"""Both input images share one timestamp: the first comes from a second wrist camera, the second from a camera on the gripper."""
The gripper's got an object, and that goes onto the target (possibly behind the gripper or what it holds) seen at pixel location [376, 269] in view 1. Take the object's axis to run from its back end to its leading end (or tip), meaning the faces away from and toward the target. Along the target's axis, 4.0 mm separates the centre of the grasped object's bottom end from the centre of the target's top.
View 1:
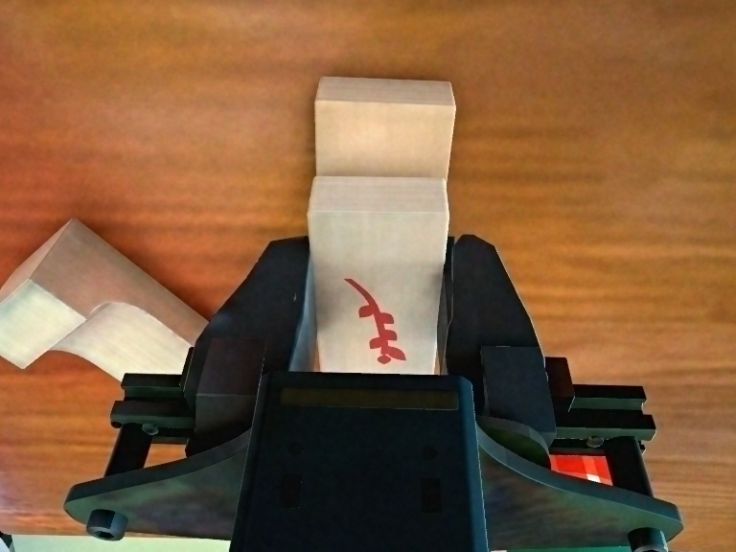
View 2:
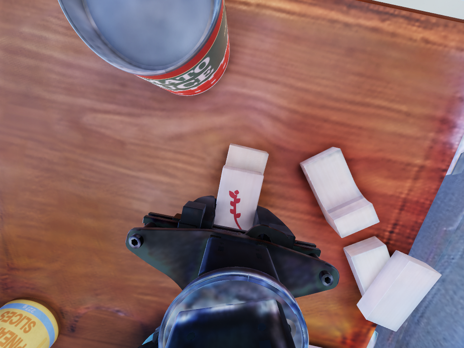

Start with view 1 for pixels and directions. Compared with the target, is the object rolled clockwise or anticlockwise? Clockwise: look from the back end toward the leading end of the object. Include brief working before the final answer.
Across its leading end, its midline runs from (320, 277) to (436, 278)
Matched to the target, that would run from (320, 275) to (436, 280)
So it's rolled about 2° anticlockwise
Final answer: anticlockwise

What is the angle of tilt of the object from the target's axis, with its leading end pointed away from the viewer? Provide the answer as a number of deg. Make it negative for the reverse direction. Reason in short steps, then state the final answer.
Leading end at (378, 278)
10 mm back along its center line: (377, 305)
If it were straight, that would be at (378, 303)
The difference has a component of 1.8 px away from the viewer
At about 3.16 px/mm, that's 1.8 / 3.16 = 0.6 mm
Its back end leans asin(0.6 / 10) = 3° that way, so its leading end points toward the viewer
Final answer: -3

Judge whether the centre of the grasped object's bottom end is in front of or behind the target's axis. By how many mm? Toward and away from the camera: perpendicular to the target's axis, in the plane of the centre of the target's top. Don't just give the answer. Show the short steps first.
View 1: leading end at (378, 278), target at (376, 269)
View 2: leading end at (235, 205), target at (235, 203)
Let g be the gap along the axis, d the offset away from view 1's camera, and s the offset to the right in view 1
s ≈ 0.4 mm
In view 1 it looks 2.2 mm out along the axis: 0.6 g + 0.8 d = 2.2
In view 2 it looks 1.6 mm out along the axis: 0.37 g - 0.92 d - 0.15 s = 1.6
Solving: g = 4.0 mm, d = -0.2 mm
Final answer: 0.2 mm in front
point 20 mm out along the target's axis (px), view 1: (375, 320)
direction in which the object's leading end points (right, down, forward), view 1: [0.03, -0.66, 0.75]
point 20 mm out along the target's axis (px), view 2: (235, 213)
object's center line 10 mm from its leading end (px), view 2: (235, 210)
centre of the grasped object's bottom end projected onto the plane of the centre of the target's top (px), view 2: (235, 203)
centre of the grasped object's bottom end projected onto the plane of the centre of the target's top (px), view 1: (378, 268)
